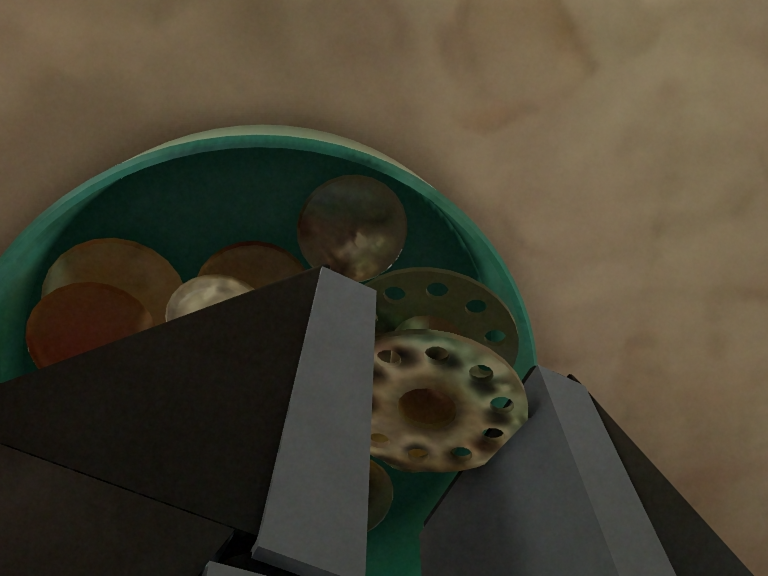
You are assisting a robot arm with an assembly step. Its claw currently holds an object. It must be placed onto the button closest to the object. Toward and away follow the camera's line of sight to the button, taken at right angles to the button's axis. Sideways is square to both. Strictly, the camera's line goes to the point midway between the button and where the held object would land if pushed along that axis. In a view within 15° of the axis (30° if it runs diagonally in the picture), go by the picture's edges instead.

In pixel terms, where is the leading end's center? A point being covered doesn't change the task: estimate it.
[428, 338]
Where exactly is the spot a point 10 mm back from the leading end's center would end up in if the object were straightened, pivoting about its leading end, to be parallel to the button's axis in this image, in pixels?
[450, 378]
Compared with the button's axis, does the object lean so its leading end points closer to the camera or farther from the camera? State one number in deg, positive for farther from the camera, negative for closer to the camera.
-9
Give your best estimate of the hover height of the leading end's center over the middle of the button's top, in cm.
3.3
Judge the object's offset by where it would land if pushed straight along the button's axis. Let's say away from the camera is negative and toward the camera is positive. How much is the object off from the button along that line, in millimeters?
-6 mm
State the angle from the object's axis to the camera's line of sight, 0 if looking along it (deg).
41
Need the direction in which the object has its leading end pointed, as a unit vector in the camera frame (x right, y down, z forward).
[0.11, -0.60, 0.79]
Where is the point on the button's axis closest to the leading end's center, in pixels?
[388, 308]
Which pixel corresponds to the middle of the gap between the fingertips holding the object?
[399, 428]
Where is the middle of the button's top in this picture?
[353, 232]
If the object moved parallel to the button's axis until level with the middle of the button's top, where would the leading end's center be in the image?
[382, 254]
